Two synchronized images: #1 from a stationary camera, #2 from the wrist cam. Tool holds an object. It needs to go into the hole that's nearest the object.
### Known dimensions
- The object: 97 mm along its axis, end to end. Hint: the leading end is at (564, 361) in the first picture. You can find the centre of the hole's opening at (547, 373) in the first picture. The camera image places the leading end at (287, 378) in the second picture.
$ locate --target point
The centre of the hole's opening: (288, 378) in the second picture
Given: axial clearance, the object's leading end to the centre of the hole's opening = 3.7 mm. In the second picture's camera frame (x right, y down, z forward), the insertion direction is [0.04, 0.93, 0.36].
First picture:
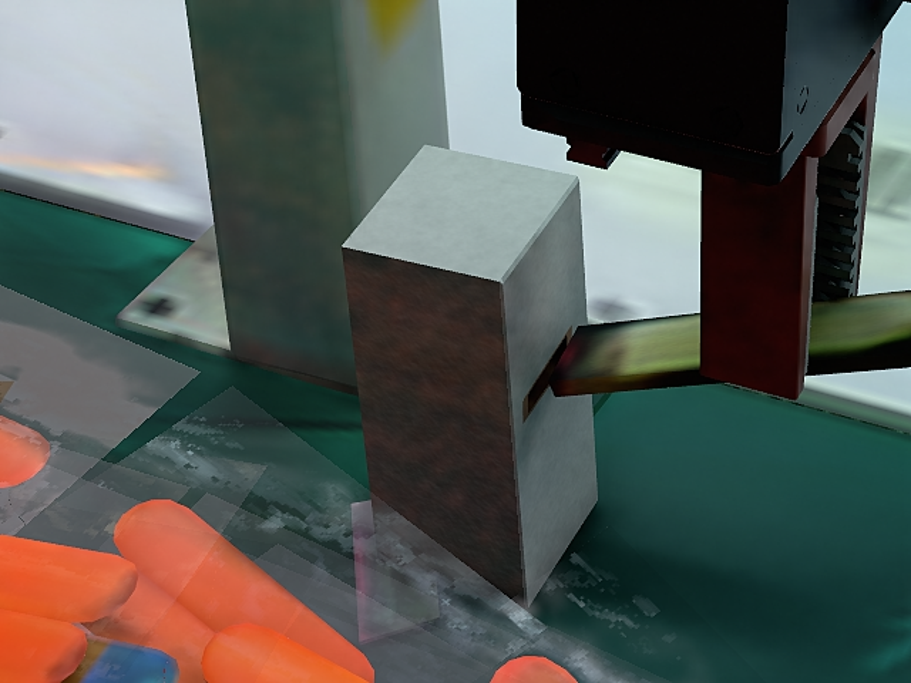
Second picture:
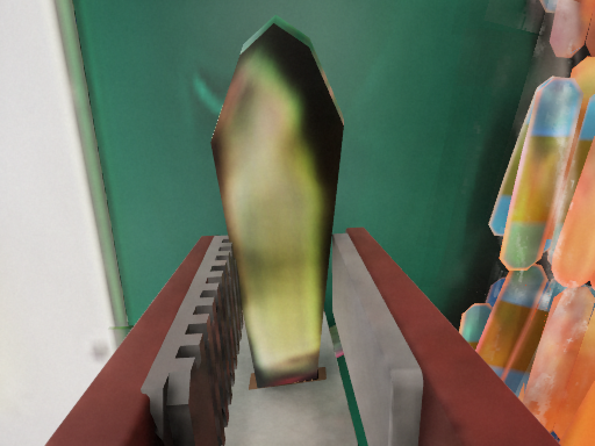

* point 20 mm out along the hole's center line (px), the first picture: (641, 395)
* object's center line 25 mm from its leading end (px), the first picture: (673, 350)
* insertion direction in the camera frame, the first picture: [-0.90, -0.21, 0.38]
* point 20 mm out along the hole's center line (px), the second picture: (285, 324)
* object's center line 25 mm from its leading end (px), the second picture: (284, 333)
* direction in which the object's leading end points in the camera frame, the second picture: [0.01, 0.74, 0.67]
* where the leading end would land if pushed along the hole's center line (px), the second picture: (288, 387)
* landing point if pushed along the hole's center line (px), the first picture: (547, 357)
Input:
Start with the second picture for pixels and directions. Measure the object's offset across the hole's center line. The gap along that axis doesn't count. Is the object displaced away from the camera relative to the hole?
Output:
No
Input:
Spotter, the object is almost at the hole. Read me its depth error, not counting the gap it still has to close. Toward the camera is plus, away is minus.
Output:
+3.9 mm
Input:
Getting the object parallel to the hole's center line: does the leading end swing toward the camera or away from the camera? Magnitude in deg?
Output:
21.1 degrees toward
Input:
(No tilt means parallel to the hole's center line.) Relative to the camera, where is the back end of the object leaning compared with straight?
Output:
Toward the camera
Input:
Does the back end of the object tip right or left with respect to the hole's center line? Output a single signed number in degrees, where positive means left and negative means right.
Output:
0.0
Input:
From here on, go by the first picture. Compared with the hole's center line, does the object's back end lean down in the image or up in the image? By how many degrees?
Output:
15.9 degrees up
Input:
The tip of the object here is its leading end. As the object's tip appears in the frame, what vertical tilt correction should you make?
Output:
Tip tilted up
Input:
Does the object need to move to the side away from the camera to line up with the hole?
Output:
Yes
